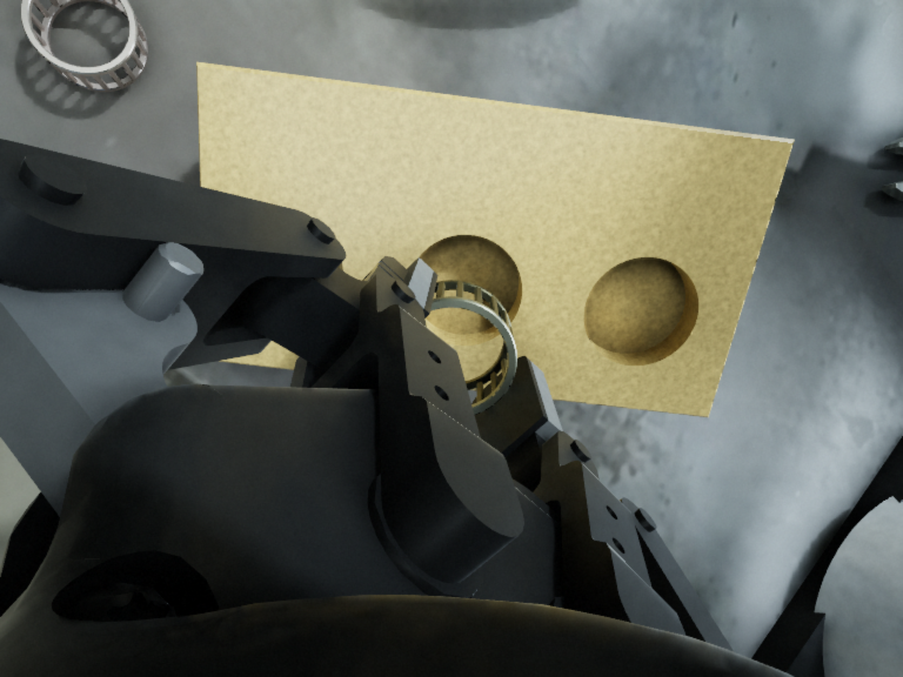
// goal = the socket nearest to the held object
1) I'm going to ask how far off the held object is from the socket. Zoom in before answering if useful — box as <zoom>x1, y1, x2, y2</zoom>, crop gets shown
<zoom>310, 130, 630, 450</zoom>
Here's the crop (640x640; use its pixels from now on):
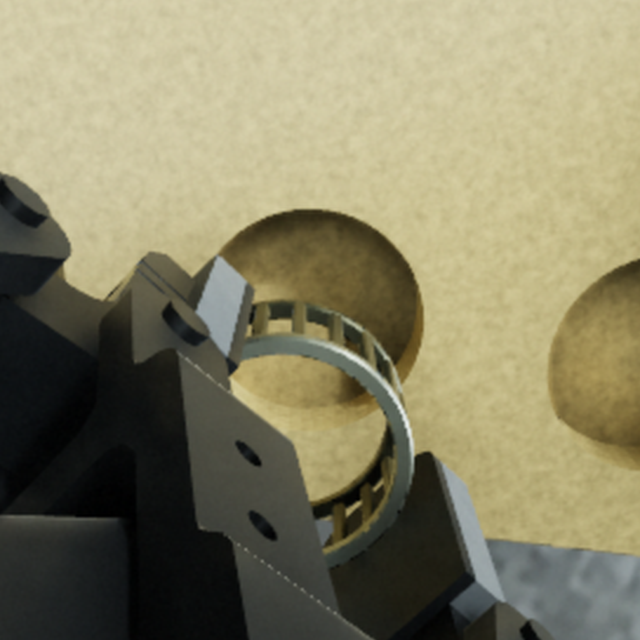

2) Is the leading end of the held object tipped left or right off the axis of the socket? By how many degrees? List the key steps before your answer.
Leading end at (285, 412)
10 mm back along its center line: (284, 438)
If it were straight, that would be at (285, 437)
The difference has a component of 0.9 px left
At about 7.48 px/mm, that's 0.9 / 7.48 = 0.1 mm
Its back end leans asin(0.1 / 10) = 1° that way, so its leading end points right
Answer: right, 1°

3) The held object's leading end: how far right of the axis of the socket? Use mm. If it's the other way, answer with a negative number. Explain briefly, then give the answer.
Leading end at (285, 412), socket at (308, 323)
Gap along the axis ≈ 16.4 mm
Pushed straight in, it lands at (286, 376)
Its miss has a component of 21.9 px left
Scale that way ≈ 6.48 px/mm
Offset = 21.9 / 6.48 = 3.4 mm
Answer: -3.4

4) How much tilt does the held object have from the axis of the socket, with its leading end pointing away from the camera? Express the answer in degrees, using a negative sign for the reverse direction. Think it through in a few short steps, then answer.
If it were straight, the held object would be seen about 20° from end-on
It's seen about 21° from end-on
Its back end leans 21 - 20 = 1° farther from the camera, so its leading end points closer to the camera
Answer: -1

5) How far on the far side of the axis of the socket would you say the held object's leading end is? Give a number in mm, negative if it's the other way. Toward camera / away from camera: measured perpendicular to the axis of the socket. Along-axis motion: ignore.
8.5

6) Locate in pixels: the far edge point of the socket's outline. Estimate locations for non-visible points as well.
(308, 431)

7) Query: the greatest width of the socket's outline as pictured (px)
230 px

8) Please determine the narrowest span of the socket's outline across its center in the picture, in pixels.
221 px

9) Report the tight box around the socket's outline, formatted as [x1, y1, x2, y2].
[194, 209, 423, 431]

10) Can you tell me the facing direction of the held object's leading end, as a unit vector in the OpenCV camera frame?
[0.03, -0.36, 0.93]

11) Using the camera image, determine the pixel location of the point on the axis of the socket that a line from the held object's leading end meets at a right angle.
(309, 354)
